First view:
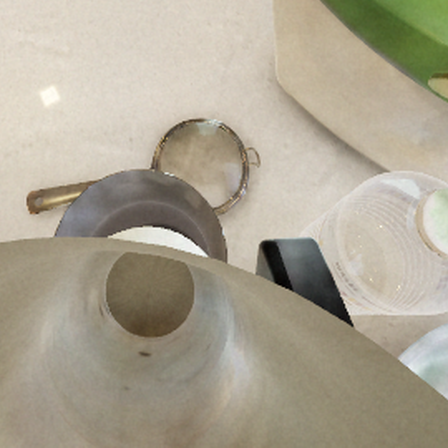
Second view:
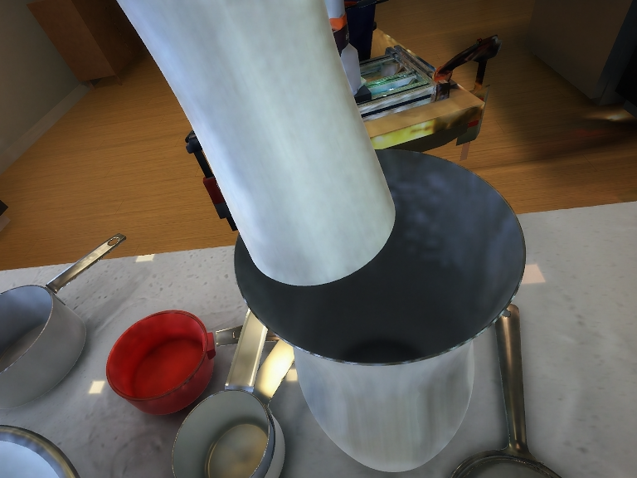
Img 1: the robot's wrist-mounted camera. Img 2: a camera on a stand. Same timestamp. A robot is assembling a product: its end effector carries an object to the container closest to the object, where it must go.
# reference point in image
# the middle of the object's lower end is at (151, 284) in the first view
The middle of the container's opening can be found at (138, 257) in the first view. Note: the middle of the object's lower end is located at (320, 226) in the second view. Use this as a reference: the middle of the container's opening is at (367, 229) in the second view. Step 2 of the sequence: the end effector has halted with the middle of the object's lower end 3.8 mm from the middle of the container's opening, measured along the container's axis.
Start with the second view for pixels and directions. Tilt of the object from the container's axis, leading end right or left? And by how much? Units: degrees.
Right, 7°
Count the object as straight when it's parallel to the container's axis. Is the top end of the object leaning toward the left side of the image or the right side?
Left side
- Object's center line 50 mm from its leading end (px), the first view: (151, 291)
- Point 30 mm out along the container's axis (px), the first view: (132, 249)
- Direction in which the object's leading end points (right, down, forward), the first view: [-0.01, 0.28, 0.96]
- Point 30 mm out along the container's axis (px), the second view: (358, 138)
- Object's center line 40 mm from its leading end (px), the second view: (265, 93)
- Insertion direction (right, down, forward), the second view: [0.17, 0.66, 0.73]
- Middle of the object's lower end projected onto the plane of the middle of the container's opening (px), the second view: (323, 234)
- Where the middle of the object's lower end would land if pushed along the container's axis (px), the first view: (152, 284)
